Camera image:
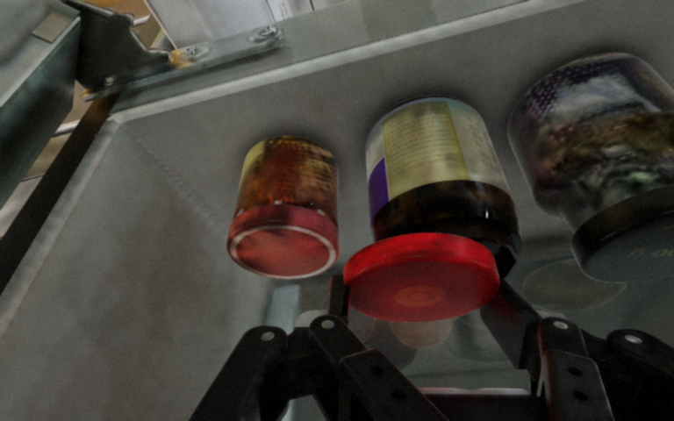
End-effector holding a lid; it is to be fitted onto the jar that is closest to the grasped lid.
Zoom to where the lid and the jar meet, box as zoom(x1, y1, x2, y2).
zoom(230, 21, 630, 421)
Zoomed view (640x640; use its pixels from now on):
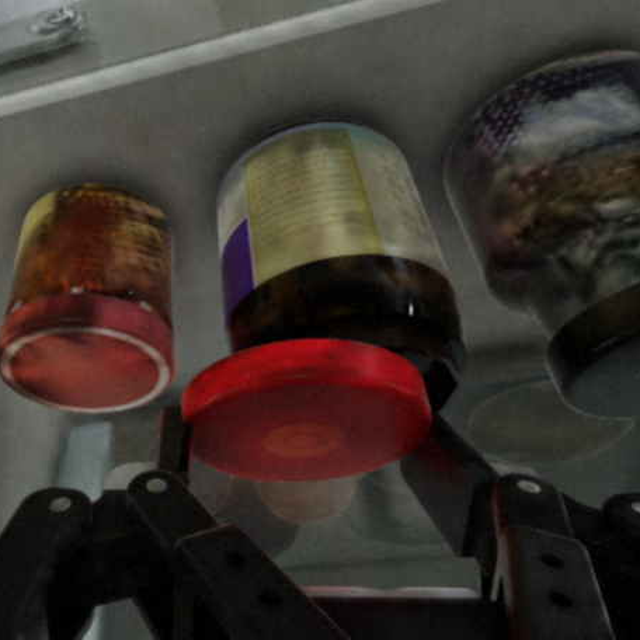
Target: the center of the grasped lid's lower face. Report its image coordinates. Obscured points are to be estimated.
(298, 403)
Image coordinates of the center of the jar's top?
(352, 401)
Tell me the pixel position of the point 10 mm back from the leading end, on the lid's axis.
(303, 437)
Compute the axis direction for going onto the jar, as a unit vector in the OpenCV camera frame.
[0.00, -0.79, 0.61]
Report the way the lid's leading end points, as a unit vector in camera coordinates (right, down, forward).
[0.02, -0.80, 0.60]
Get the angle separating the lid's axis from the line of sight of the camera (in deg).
63°
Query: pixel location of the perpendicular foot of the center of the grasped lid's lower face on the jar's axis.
(354, 409)
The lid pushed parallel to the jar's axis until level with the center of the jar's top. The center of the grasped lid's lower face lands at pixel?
(297, 394)
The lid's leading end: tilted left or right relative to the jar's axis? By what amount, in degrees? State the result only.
right, 1°
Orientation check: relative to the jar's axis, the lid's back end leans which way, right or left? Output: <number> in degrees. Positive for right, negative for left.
-1
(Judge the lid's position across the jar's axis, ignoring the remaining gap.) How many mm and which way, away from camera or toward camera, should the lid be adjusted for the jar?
8.6 mm away from the camera.
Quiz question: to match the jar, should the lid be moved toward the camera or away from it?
Away from it
